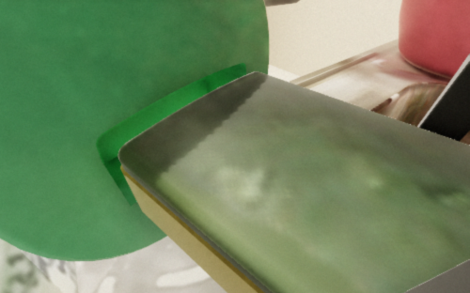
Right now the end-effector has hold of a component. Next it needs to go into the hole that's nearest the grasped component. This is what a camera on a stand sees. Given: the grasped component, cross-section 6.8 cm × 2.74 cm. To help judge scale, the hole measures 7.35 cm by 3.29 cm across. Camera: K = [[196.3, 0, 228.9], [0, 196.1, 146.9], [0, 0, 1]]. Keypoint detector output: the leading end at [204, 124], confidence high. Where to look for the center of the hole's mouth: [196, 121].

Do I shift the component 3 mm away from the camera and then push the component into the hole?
Not yet. Swing the component's rear end 3° up in the image and 3° toward the camera, pivoting on its leading end. Then make that move, and guide it straight in.
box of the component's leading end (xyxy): [107, 65, 254, 201]
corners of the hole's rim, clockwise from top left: [84, 134], [247, 56], [244, 115], [130, 206]
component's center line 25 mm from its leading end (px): [259, 154]
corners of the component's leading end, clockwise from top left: [107, 142], [254, 65], [247, 116], [137, 201]
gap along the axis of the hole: 6 mm
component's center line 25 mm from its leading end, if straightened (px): [260, 150]
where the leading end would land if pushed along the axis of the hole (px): [192, 118]
